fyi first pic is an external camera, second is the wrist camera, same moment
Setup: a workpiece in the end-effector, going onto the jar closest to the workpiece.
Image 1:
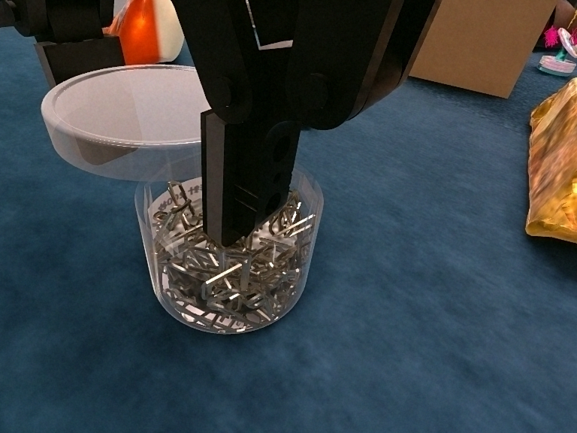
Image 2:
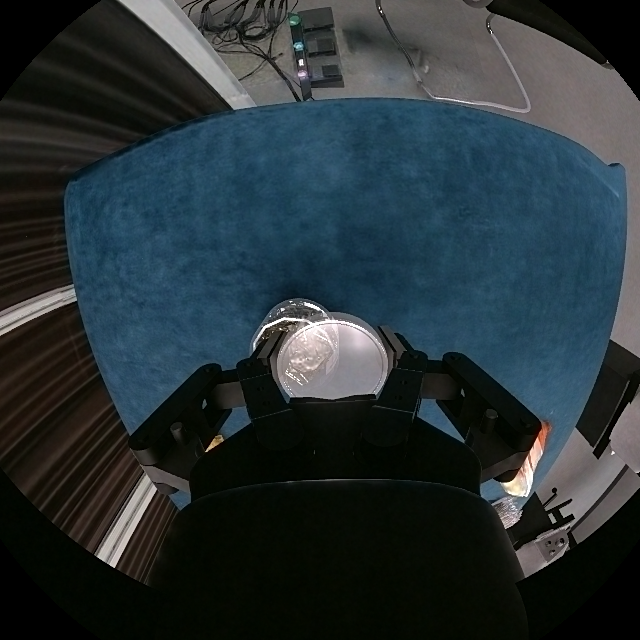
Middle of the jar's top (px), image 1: (233, 191)
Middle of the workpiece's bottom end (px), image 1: (166, 126)
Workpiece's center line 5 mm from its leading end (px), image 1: (164, 109)
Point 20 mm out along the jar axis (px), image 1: (234, 129)
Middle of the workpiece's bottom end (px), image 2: (332, 362)
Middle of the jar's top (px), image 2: (293, 357)
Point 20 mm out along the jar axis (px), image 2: (288, 375)
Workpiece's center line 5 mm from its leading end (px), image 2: (332, 367)
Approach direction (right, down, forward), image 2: [0.04, -0.35, 0.94]
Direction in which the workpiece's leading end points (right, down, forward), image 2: [0.03, -0.35, 0.94]
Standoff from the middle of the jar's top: 13 mm
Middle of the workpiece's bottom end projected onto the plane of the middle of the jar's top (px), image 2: (332, 351)
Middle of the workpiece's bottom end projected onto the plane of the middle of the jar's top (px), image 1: (171, 166)

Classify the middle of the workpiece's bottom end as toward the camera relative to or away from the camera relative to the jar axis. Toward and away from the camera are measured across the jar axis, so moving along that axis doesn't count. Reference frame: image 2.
Toward

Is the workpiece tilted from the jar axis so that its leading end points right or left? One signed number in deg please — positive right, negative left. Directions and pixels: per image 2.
-1

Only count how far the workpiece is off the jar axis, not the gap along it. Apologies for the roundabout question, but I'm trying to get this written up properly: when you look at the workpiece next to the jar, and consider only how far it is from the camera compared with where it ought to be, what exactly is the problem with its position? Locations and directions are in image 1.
It's too far from the camera

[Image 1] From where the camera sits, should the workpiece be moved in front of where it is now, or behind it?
in front
